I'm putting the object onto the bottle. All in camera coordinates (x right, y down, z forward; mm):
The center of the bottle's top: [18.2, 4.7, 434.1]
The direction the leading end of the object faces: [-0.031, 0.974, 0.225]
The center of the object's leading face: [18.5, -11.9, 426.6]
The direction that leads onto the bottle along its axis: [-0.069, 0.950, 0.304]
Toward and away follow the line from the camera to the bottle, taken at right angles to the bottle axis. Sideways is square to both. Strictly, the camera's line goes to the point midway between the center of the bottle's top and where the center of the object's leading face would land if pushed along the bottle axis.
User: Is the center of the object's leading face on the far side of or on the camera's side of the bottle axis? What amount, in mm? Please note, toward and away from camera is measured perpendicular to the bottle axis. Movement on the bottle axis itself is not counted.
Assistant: Camera's side, 2.1 mm

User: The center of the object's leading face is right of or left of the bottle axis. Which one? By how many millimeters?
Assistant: Left, 0.8 mm

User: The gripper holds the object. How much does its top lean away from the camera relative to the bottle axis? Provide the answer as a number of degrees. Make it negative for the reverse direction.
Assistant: +5

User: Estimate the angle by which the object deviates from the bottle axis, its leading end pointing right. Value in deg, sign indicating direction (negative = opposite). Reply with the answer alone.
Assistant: +2
